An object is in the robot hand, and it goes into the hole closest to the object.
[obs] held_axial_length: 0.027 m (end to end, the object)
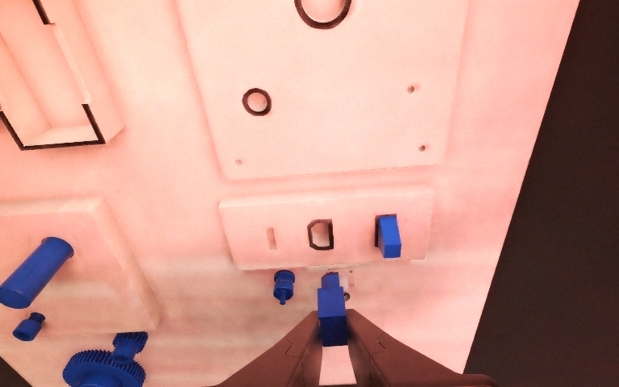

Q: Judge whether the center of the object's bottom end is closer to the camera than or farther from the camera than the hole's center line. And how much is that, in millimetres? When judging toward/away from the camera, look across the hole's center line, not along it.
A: farther, 6.2 mm
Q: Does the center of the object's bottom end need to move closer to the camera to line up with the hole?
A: yes
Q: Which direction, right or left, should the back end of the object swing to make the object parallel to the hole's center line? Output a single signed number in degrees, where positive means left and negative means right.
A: 0
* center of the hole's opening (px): x=320, y=235
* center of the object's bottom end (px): x=330, y=284
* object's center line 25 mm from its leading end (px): x=333, y=327
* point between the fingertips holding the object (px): x=335, y=316
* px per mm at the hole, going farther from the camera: 1.3
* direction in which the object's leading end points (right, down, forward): [0.00, -0.54, 0.84]
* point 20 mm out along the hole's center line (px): x=321, y=260
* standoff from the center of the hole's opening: 31.2 mm
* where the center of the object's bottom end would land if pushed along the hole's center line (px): x=327, y=243
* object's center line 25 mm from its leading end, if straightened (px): x=333, y=328
